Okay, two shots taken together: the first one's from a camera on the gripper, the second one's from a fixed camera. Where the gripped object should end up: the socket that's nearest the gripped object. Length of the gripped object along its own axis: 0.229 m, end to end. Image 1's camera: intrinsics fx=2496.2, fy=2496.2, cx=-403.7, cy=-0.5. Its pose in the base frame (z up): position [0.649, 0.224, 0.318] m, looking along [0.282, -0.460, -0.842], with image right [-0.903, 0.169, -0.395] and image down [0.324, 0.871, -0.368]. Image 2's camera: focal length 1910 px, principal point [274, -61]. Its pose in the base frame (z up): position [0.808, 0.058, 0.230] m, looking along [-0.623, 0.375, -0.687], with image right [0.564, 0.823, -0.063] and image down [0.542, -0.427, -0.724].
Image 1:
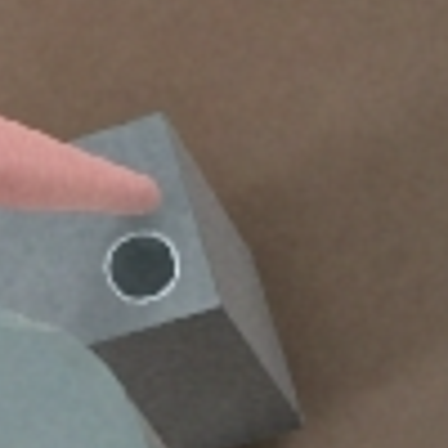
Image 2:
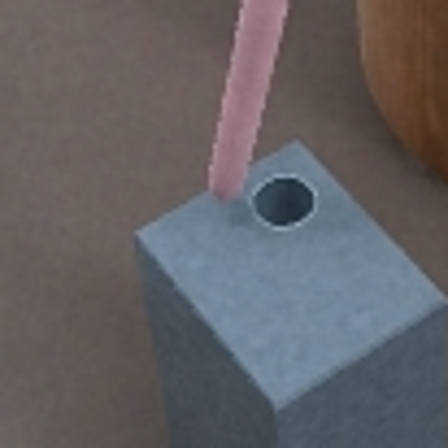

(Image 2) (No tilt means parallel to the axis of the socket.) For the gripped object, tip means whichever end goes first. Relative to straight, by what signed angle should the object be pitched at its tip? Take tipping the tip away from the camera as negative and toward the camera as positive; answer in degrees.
-8°
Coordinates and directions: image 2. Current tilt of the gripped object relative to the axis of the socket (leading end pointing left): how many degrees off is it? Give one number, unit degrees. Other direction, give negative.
15
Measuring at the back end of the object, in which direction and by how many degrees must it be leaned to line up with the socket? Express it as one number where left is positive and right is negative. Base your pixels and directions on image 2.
+15°
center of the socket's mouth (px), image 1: [142, 266]
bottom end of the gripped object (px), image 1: [144, 196]
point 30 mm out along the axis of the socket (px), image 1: [79, 184]
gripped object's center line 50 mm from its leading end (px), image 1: [75, 180]
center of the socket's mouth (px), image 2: [284, 201]
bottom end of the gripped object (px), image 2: [222, 197]
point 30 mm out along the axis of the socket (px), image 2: [267, 29]
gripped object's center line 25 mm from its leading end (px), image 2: [259, 32]
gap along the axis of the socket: 3 mm
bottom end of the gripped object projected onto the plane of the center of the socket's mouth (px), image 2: [224, 213]
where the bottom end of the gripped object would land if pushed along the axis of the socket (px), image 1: [150, 204]
